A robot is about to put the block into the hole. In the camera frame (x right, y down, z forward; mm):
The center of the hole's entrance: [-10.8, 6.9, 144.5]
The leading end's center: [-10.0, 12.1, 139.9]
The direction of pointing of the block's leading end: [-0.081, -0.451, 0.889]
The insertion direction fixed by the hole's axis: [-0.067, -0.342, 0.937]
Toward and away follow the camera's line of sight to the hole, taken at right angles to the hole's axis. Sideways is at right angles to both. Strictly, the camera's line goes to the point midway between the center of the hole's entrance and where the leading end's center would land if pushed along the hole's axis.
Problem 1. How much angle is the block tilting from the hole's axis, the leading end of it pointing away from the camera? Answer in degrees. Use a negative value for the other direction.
-7
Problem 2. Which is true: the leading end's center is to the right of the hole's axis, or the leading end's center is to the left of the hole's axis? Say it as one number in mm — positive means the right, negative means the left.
0
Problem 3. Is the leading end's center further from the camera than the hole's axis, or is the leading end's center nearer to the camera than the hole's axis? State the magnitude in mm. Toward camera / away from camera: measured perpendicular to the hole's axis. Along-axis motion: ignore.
3 mm further
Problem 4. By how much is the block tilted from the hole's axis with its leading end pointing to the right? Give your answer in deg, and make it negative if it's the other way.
-1
